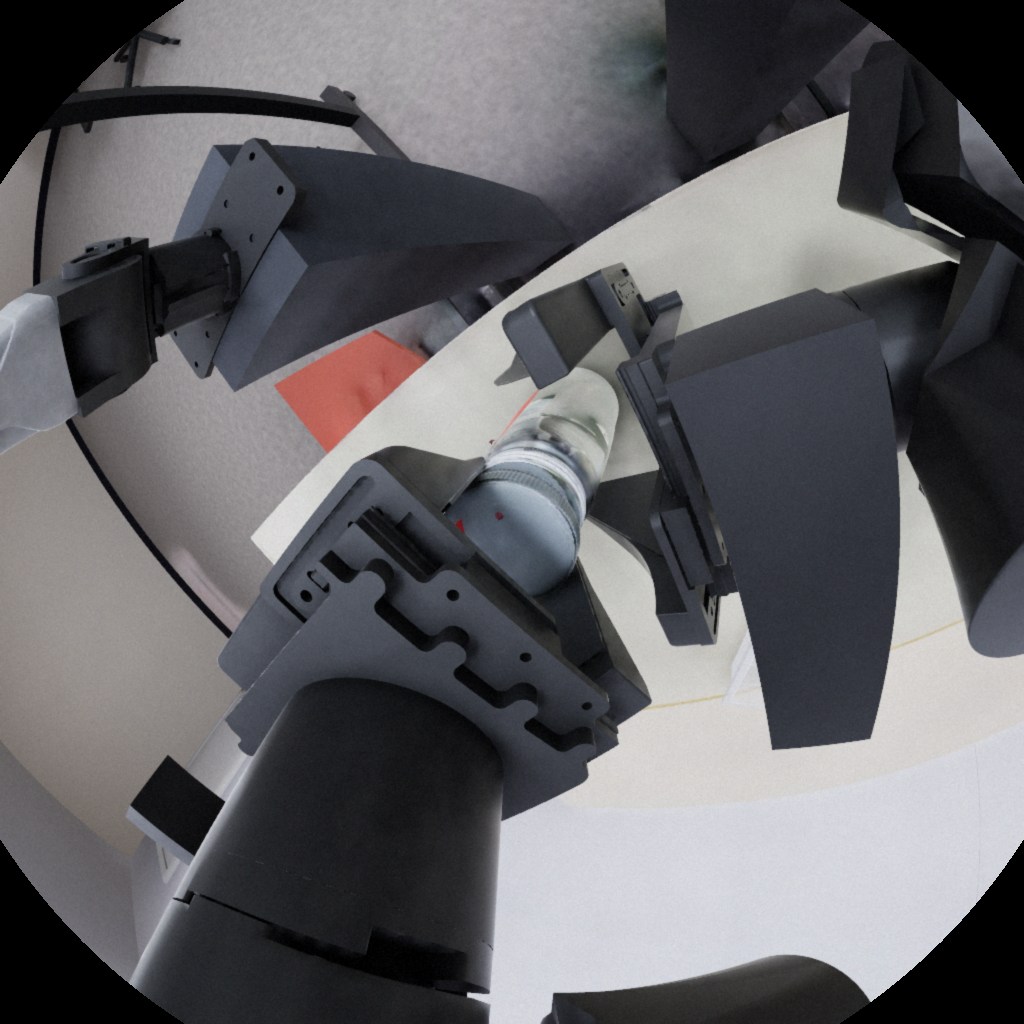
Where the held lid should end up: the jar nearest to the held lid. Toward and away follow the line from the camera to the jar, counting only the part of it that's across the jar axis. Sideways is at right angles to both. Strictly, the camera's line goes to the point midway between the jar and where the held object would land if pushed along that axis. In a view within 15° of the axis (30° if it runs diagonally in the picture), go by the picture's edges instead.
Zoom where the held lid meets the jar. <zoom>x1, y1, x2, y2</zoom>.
<zoom>360, 380, 600, 620</zoom>
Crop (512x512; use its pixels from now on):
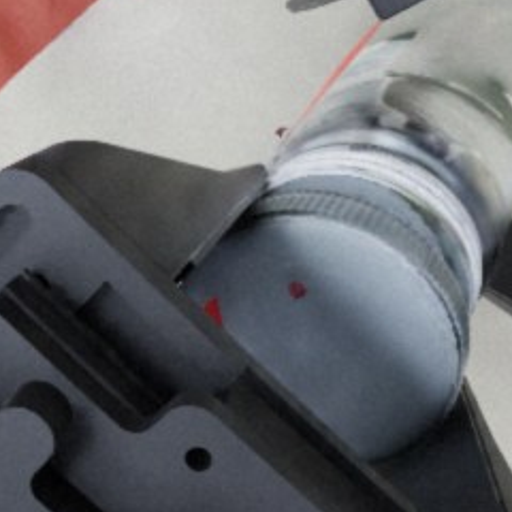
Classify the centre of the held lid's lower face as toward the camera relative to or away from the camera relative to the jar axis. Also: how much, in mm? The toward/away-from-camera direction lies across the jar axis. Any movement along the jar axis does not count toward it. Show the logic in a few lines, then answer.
Leading end at (326, 323), jar at (350, 278)
Gap along the axis ≈ 6.7 mm
Pushed straight on, it lands at (338, 301)
Its miss has a component of 25.3 px away from the camera
Scale that way ≈ 4.08 px/mm
Offset = 25.3 / 4.08 = 6.2 mm
Answer: away, 6.2 mm
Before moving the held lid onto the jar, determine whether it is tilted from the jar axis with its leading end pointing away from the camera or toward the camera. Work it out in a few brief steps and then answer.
Leading end at (326, 323)
10 mm back along its center line: (311, 351)
If it were straight, that would be at (308, 358)
The difference has a component of 6.7 px toward the camera
At about 4.03 px/mm, that's 6.7 / 4.03 = 1.7 mm
Its rear end leans asin(1.7 / 10) = 10° that way, so its leading end points away from the camera
Answer: away
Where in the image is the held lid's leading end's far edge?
(276, 420)
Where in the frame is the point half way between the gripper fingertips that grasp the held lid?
(343, 291)
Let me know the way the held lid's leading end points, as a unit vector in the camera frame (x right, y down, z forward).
[0.27, -0.45, 0.85]
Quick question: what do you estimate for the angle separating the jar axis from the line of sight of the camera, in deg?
40 deg
